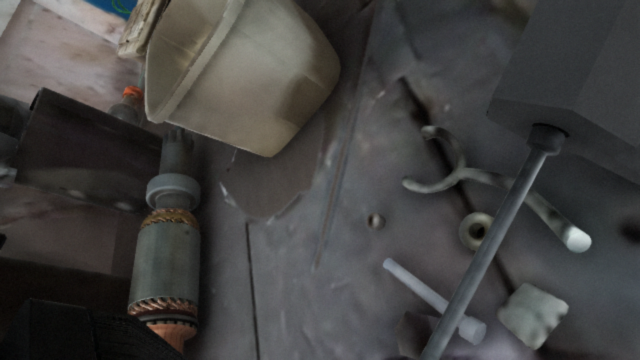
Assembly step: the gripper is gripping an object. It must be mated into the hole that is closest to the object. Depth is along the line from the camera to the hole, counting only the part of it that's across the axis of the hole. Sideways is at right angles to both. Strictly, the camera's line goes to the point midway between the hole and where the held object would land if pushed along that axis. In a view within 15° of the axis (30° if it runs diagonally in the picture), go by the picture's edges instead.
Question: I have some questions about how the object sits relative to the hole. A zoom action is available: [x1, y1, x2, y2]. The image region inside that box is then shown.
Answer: [480, 110, 630, 260]
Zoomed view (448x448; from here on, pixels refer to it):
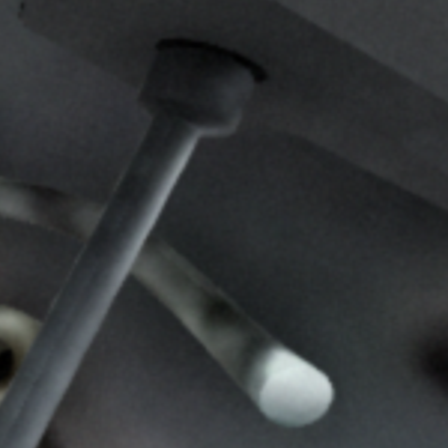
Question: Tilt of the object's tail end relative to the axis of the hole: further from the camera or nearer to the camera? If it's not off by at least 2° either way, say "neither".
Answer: nearer
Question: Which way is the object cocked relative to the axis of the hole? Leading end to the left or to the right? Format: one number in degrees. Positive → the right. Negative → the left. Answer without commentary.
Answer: 1
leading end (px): [205, 67]
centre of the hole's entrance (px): [210, 61]
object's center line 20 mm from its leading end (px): [91, 286]
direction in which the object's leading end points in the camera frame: [0.48, -0.87, 0.06]
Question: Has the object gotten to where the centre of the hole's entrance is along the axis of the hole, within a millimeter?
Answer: yes
